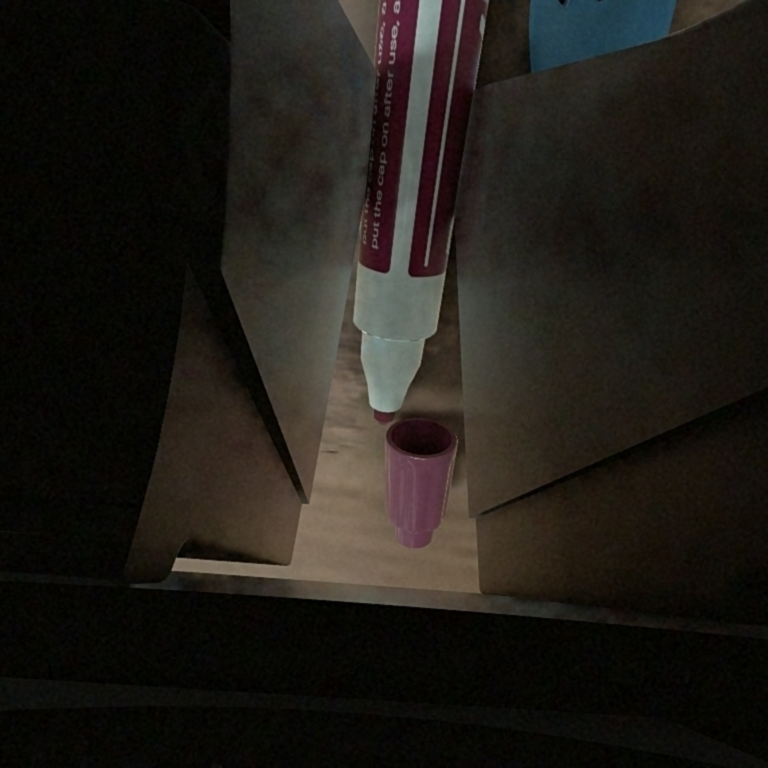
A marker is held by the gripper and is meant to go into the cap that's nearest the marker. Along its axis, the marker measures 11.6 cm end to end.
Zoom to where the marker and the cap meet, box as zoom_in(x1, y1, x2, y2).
zoom_in(230, 300, 470, 540)
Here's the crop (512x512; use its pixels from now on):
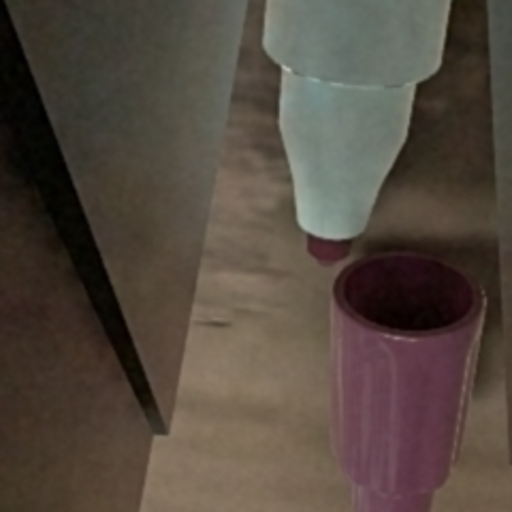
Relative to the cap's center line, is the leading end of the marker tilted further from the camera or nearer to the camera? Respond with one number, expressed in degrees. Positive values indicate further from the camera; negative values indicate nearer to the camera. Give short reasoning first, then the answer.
Leading end at (326, 260)
20 mm back along its center line: (347, 91)
If it were straight, that would be at (333, 90)
The difference has a component of 0.5 px further from the camera
At about 4.14 px/mm, that's 0.5 / 4.14 = 0.1 mm
Its rear end leans asin(0.1 / 20) = 0° that way
Final answer: 0
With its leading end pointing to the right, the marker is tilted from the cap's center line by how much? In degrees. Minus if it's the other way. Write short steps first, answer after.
Leading end at (326, 260)
20 mm back along its center line: (347, 91)
If it were straight, that would be at (333, 90)
The difference has a component of 13.7 px to the right
At about 10.12 px/mm, that's 13.7 / 10.12 = 1.4 mm
Its rear end leans asin(1.4 / 20) = 4° that way, so its leading end points to the left
Final answer: -4
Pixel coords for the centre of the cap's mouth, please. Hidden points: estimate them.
(408, 291)
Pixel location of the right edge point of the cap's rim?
(474, 295)
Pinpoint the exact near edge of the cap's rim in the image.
(408, 330)
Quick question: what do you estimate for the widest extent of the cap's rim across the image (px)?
132 px
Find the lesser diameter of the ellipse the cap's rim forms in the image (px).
74 px
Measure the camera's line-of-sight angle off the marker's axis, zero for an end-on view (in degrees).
57 degrees
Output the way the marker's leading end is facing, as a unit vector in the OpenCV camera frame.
[-0.10, 0.87, 0.48]
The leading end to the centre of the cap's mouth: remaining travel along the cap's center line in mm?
3.5 mm
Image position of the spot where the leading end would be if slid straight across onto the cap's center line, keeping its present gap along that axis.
(410, 265)
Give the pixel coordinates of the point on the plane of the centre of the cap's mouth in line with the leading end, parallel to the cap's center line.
(325, 287)
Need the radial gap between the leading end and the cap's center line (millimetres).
9.0 mm
